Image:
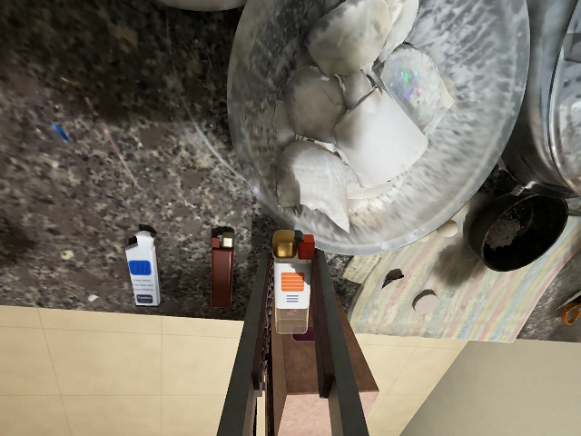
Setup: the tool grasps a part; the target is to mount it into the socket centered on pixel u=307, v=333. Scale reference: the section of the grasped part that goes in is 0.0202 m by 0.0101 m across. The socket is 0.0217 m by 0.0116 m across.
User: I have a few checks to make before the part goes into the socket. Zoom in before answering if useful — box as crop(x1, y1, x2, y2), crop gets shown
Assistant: crop(200, 240, 380, 420)
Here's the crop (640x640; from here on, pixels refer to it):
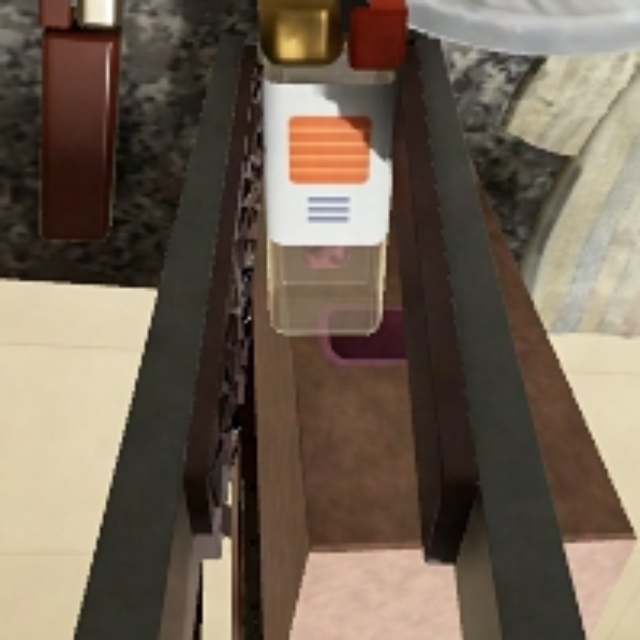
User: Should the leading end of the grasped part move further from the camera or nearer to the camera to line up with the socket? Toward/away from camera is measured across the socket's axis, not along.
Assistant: further
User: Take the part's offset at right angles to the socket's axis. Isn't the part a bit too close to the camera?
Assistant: Yes
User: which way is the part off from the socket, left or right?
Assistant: left
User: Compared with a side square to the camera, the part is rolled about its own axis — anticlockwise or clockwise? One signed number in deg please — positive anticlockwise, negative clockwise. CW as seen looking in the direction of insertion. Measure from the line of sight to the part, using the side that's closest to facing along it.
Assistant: +2
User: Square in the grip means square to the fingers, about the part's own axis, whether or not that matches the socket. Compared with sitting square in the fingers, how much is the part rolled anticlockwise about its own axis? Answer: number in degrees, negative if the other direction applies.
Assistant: +1
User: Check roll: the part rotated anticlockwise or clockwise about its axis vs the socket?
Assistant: clockwise
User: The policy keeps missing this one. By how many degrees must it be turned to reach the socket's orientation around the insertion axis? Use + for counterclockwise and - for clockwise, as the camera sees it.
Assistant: 6°
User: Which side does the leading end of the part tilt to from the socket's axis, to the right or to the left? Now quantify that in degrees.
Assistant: right, 6°
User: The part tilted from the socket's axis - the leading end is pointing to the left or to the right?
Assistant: right
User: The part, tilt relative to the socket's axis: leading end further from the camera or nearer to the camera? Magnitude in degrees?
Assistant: further, 8°
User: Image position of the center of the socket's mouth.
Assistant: (380, 333)
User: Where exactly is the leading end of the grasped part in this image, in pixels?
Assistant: (325, 314)
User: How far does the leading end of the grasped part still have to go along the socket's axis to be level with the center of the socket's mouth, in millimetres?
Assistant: 15 mm
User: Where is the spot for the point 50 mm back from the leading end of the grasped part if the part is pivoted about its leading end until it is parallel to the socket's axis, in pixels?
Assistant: (372, 85)
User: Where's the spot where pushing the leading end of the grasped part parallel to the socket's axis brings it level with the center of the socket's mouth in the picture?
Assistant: (313, 374)
